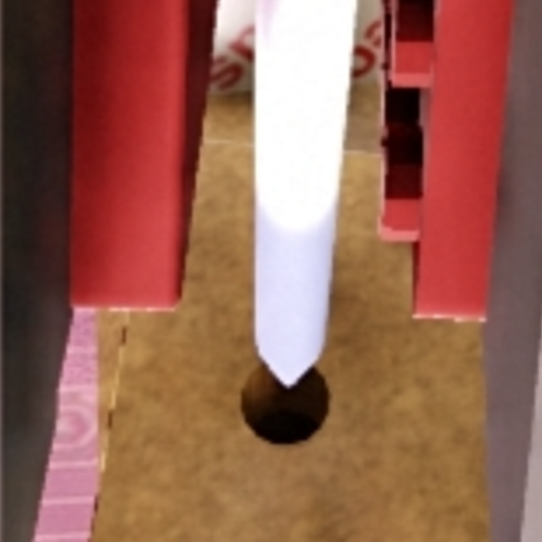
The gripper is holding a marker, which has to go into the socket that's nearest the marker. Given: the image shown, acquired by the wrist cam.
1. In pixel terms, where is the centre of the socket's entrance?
(285, 400)
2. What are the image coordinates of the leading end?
(288, 377)
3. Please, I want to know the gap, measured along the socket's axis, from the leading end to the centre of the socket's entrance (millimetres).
2.7 mm
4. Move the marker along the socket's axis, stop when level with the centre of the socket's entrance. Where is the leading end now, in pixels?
(288, 388)
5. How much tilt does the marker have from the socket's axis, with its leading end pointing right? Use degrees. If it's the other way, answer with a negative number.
-0.8
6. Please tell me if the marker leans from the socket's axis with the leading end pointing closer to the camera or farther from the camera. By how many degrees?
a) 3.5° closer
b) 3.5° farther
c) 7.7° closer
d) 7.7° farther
d
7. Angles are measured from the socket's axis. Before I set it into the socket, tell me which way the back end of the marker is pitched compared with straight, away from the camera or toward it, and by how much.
Toward the camera by 7.7°
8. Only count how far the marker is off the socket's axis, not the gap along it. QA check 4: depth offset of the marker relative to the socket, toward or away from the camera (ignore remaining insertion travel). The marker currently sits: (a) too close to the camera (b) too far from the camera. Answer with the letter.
b
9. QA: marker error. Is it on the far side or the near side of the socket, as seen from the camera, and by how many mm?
Far side, 1.3 mm
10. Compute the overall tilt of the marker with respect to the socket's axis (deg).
7.7°
